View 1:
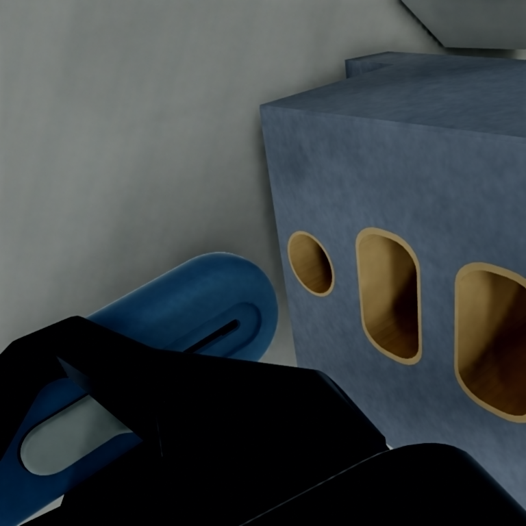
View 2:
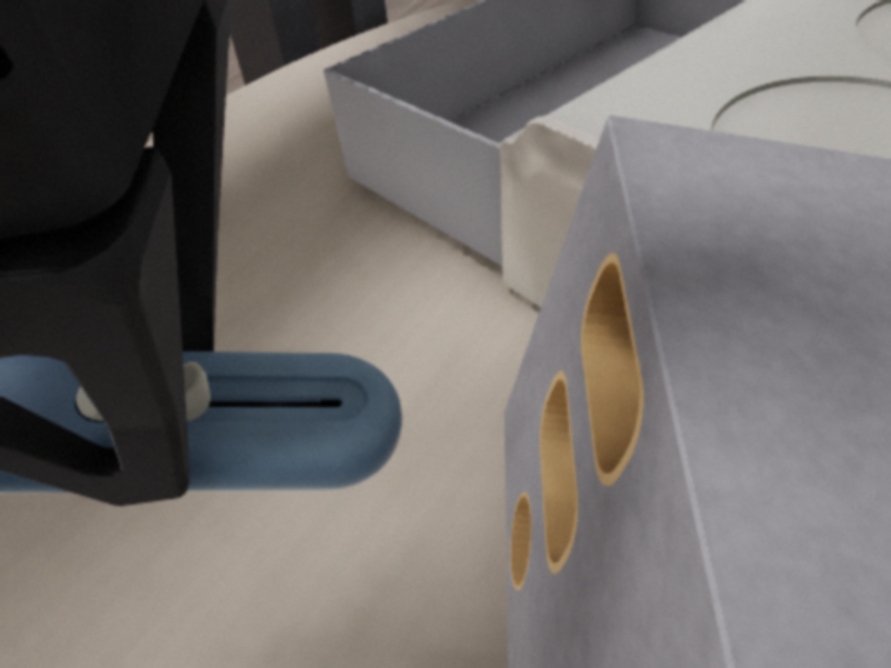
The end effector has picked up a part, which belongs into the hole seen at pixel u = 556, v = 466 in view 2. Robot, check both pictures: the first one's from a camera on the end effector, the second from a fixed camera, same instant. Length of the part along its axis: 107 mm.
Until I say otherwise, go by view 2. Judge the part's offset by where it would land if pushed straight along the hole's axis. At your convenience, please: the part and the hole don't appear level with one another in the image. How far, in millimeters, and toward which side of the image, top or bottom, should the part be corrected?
Toward the bottom, 5.9 mm

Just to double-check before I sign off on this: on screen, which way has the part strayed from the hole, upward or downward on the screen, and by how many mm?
Upward, 5.9 mm

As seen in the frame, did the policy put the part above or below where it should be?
Above

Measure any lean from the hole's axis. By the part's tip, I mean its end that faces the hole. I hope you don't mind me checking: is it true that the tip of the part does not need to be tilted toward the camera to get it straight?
No

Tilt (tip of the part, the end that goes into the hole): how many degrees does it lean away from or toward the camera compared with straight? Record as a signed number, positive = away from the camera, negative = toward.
2°

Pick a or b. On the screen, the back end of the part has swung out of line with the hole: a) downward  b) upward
a

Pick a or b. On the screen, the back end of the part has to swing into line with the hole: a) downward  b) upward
b

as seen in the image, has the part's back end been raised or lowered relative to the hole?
it's been lowered.

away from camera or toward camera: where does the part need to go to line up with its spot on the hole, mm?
toward camera, 15.7 mm

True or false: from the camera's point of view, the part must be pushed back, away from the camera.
False
